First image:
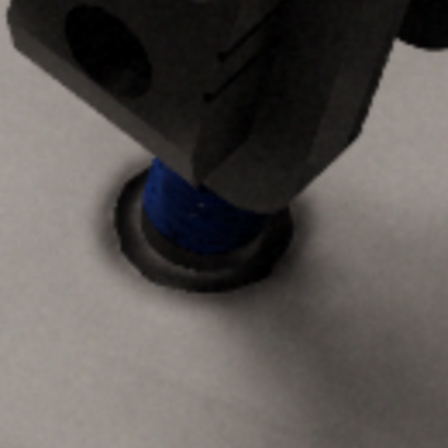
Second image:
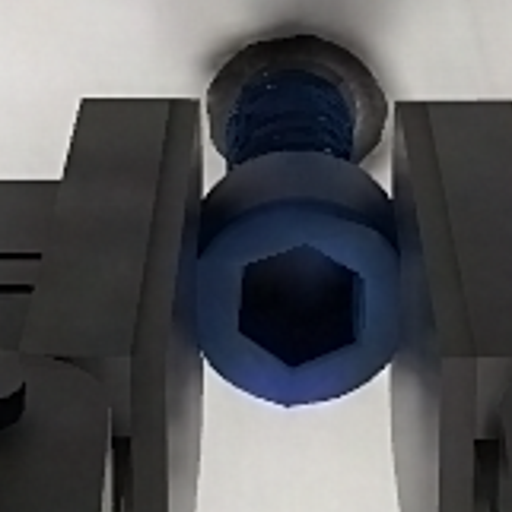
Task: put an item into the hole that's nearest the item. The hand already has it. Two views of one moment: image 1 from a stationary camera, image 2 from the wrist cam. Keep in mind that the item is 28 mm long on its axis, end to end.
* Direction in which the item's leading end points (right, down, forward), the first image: [-0.14, 0.56, 0.81]
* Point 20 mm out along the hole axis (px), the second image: [301, 264]
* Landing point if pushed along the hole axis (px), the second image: [289, 117]
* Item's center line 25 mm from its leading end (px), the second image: [298, 283]
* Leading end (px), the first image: [205, 206]
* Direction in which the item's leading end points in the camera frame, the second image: [-0.03, -0.29, 0.96]
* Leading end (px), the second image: [289, 124]
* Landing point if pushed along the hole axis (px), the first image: [203, 216]

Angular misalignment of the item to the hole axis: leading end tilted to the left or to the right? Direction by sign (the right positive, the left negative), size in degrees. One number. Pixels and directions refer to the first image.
-5

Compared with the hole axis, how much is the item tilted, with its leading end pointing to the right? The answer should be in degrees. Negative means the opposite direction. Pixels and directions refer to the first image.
-5
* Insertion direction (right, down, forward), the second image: [-0.02, -0.38, 0.92]
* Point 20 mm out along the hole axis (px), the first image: [237, 20]
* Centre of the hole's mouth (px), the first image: [202, 222]

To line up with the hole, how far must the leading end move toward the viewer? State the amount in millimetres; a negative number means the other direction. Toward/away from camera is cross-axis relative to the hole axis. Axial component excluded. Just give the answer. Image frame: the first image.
0.5
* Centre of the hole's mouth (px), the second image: [295, 114]
